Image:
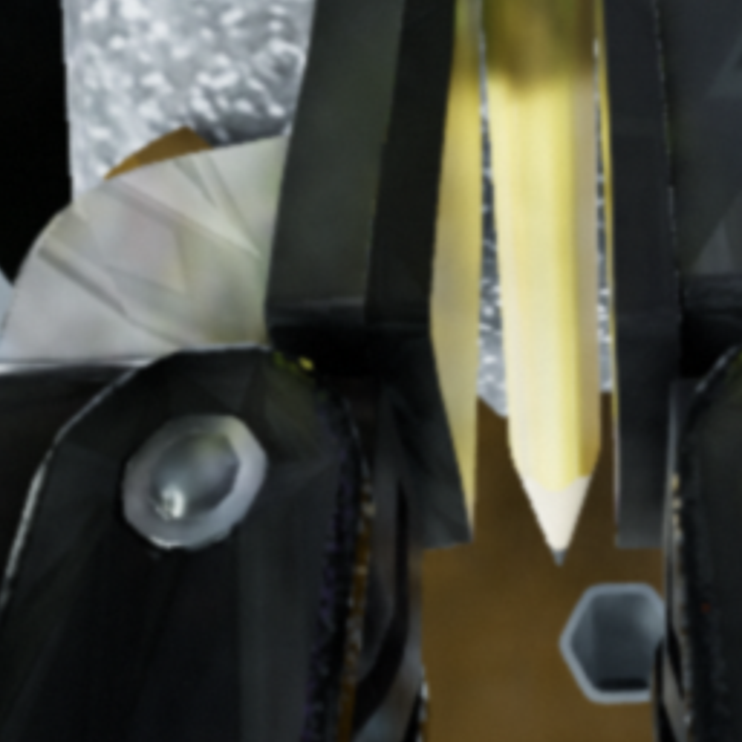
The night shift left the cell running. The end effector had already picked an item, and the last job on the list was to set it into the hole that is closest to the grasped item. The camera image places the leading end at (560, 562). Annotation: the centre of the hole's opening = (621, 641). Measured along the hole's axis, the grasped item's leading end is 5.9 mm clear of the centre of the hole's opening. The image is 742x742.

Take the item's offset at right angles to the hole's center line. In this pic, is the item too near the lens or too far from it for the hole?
Too far
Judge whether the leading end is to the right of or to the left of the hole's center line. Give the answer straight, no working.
Left
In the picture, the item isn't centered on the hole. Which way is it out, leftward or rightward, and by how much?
Leftward, 5 mm
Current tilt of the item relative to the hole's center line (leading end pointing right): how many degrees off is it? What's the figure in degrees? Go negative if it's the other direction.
-1
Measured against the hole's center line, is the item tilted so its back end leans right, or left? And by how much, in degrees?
Right, 1 degree
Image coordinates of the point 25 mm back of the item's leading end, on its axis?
(552, 376)
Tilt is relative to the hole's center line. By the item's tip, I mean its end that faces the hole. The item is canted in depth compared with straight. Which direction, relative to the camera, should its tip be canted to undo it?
Away from the camera
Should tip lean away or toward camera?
away
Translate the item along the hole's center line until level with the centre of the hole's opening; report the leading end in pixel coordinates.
(562, 594)
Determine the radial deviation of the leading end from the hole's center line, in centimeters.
0.7 cm
